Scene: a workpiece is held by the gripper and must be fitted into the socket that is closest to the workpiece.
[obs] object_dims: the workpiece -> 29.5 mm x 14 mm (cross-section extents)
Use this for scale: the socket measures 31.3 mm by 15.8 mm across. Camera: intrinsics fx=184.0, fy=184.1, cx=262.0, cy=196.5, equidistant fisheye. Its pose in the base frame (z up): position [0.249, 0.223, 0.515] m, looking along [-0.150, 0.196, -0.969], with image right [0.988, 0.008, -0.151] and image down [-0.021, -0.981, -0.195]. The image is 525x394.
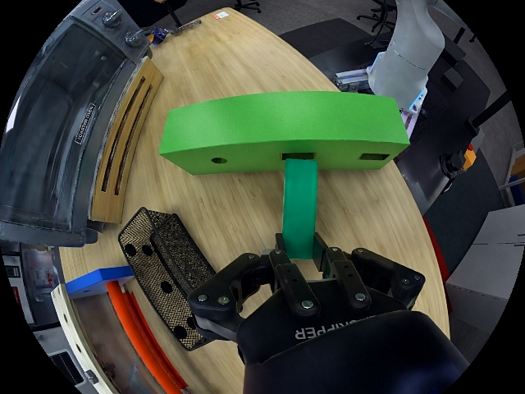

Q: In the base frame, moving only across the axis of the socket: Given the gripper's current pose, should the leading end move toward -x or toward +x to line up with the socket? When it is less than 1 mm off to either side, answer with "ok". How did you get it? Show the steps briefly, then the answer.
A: Move to the right ≈ -2.4 mm, along [1.00, 0.00, 0.06]
Move away from the viewer ≈ -0.4 mm, along [0.06, 0.00, -1.00]
x: -2.4 × 1.0 + -0.4 × 0.06 = -2.4 mm
Answer: -x
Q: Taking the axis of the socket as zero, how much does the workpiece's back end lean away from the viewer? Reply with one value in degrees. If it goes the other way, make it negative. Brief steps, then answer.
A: If it were straight, the workpiece would be seen about 68° from end-on
It's seen about 76° from end-on
Its back end leans 76 - 68 = 8° away from the viewer, so its leading end points toward the viewer
Answer: 8
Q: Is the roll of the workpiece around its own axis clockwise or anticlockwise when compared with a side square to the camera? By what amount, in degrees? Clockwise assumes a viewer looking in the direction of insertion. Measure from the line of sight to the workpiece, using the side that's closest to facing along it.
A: Clockwise, 9°
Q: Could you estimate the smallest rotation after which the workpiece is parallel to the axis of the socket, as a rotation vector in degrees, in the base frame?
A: [-9, 0, 4]
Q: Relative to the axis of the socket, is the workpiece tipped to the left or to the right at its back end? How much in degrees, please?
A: Left, 4°
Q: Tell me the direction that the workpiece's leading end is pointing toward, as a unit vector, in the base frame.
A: [0.07, 0.99, 0.15]
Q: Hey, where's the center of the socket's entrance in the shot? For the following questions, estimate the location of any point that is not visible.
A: (298, 156)
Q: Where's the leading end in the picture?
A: (300, 160)
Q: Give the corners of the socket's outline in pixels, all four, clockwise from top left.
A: (281, 153), (315, 152), (313, 159), (282, 160)
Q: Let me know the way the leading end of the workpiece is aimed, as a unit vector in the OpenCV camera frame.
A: [0.05, -1.00, 0.04]
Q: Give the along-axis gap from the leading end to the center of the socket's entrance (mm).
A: 4.4 mm
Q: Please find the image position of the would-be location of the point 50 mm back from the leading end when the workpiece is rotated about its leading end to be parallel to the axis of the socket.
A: (303, 214)
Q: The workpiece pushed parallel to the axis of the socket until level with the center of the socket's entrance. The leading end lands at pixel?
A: (300, 156)
